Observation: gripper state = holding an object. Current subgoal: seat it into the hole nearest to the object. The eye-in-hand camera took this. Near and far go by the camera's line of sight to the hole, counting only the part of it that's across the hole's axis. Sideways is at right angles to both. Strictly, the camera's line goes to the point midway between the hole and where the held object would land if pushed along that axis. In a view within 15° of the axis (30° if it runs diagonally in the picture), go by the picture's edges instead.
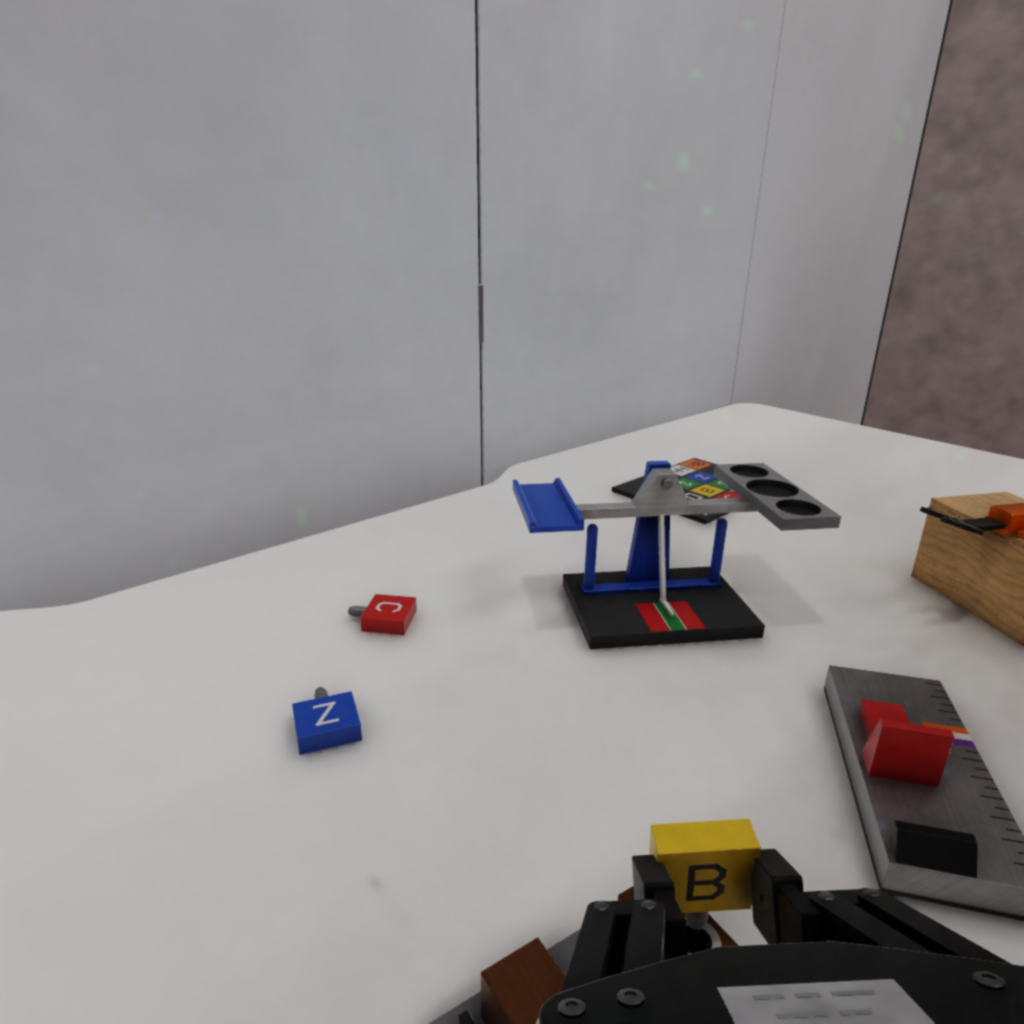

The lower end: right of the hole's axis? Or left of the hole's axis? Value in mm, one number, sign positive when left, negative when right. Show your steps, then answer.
Lower end at (695, 922), hole at (695, 940)
Gap along the axis ≈ 2.1 mm
Pushed straight in, it lands at (694, 928)
Its miss has a component of 2.6 px left
Scale that way ≈ 3.89 px/mm
Offset = 2.6 / 3.89 = 0.7 mm
Final answer: 0.7

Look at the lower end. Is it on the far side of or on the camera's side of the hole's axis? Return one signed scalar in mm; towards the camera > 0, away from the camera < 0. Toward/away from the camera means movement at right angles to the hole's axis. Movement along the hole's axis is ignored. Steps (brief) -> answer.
Lower end at (695, 922), hole at (695, 940)
Gap along the axis ≈ 2.1 mm
Pushed straight in, it lands at (694, 928)
Its miss has a component of 11.2 px away from the camera
Scale that way ≈ 3.19 px/mm
Offset = 11.2 / 3.19 = 3.5 mm
Final answer: -3.5

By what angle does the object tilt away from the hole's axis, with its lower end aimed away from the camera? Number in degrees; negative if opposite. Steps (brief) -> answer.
Lower end at (695, 922)
30 mm back along its center line: (703, 848)
If it were straight, that would be at (709, 843)
The difference has a component of 6.9 px towards the camera
At about 2.97 px/mm, that's 6.9 / 2.97 = 2.3 mm
Its upper end leans asin(2.3 / 30) = 4° that way, so its lower end points away from the camera
Final answer: 4
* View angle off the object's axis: 35 degrees
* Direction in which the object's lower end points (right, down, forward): [0.05, 0.90, 0.44]
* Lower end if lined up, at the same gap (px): (696, 934)
